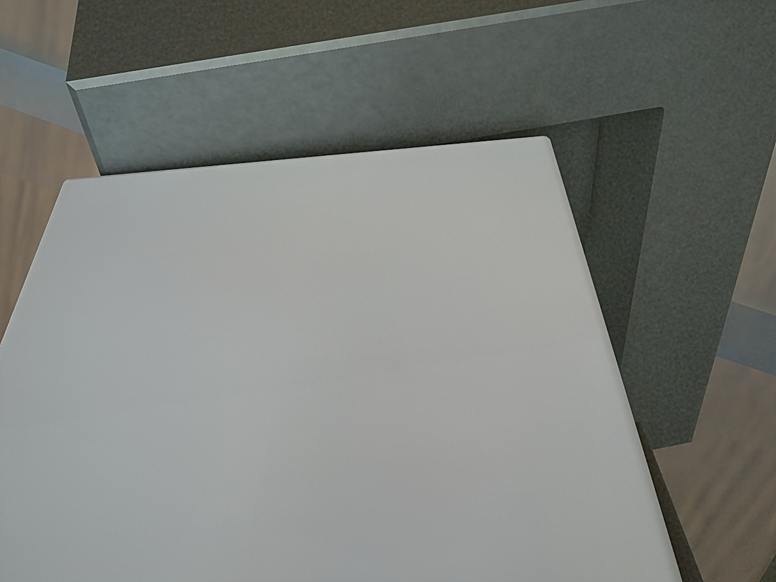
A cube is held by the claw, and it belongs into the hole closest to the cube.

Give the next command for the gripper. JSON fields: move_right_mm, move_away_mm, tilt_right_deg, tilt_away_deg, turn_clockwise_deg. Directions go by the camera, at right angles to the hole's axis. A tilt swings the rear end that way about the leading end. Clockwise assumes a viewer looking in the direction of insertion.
{"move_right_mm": 19.1, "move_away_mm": 8.1, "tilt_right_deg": 8, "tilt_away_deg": 2, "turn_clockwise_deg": 1}
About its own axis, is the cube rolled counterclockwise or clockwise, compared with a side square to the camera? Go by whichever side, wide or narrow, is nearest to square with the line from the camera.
counterclockwise
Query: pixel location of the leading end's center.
x=334, y=325
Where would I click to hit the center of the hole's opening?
x=450, y=304
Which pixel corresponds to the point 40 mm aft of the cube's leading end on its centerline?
x=331, y=554
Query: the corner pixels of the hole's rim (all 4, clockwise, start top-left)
x=215, y=181, x=665, y=105, x=616, y=392, x=287, y=456
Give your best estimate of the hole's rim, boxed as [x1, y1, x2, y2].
[215, 105, 665, 456]
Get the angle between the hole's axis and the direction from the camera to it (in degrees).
46°
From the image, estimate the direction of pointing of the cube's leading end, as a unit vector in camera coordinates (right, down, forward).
[-0.03, -0.69, 0.73]
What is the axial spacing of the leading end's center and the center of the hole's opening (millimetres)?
6 mm
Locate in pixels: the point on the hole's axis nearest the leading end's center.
x=458, y=328
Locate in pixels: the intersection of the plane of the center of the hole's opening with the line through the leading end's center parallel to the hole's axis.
x=330, y=301
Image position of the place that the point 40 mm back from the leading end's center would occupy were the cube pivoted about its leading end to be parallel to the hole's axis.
x=378, y=549
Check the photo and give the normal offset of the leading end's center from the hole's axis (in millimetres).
21 mm
